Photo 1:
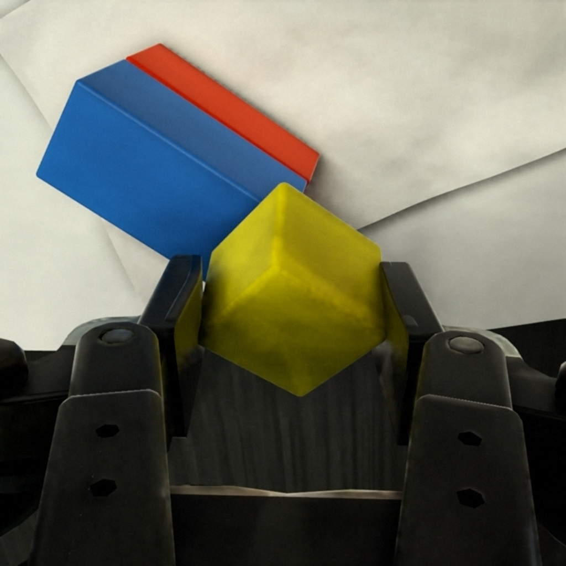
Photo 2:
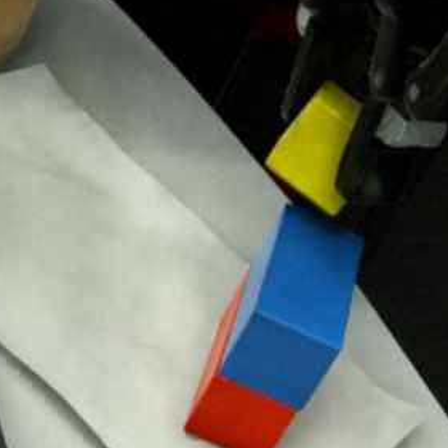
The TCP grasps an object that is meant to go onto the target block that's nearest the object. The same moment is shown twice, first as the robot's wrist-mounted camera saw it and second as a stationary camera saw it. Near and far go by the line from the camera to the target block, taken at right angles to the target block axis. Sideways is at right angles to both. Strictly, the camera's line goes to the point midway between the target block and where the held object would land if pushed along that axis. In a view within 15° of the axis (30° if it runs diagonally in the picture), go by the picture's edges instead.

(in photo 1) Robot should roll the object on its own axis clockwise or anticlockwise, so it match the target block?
anticlockwise
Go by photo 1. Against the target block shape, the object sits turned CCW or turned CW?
CW
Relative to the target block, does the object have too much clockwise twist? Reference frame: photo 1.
Yes.
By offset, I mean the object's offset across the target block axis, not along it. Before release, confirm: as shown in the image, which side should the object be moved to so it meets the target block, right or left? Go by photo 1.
Left
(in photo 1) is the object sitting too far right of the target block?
yes
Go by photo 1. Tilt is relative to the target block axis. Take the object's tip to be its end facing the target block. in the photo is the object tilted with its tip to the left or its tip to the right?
left
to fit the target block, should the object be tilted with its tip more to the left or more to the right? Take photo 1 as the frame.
right
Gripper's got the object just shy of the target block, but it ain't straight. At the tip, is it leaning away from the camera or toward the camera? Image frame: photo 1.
Toward
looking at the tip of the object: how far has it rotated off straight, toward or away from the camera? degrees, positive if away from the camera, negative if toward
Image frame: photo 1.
-11°
